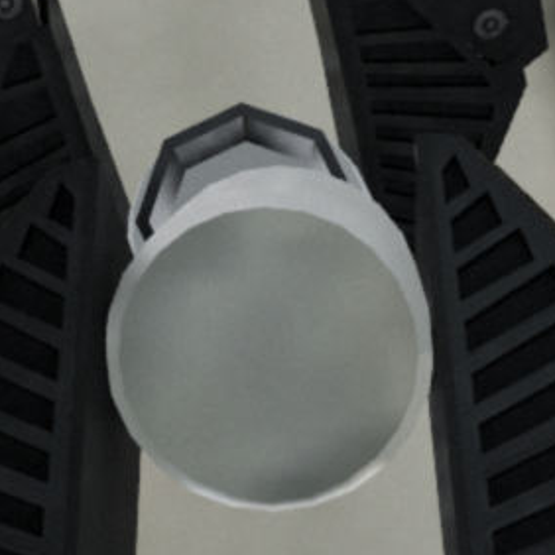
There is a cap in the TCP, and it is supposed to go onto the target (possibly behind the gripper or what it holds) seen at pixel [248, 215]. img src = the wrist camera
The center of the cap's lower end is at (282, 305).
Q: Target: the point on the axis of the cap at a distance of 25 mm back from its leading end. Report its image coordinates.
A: (268, 355)

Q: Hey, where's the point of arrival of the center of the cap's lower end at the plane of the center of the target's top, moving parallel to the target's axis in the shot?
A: (281, 305)

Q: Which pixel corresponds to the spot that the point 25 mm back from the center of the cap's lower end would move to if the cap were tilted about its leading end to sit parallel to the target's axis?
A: (284, 303)

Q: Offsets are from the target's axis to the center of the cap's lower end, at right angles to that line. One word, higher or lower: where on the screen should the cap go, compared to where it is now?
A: higher

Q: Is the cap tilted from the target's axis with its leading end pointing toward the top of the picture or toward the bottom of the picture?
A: up

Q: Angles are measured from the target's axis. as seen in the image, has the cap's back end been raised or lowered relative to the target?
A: it's been lowered.

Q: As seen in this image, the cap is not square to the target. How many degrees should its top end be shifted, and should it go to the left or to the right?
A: 3 degrees, to the right

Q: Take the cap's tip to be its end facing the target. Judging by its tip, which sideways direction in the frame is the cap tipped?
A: Right

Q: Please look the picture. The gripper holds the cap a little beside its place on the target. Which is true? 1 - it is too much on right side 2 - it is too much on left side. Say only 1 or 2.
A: 1

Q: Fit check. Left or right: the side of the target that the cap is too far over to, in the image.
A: Right
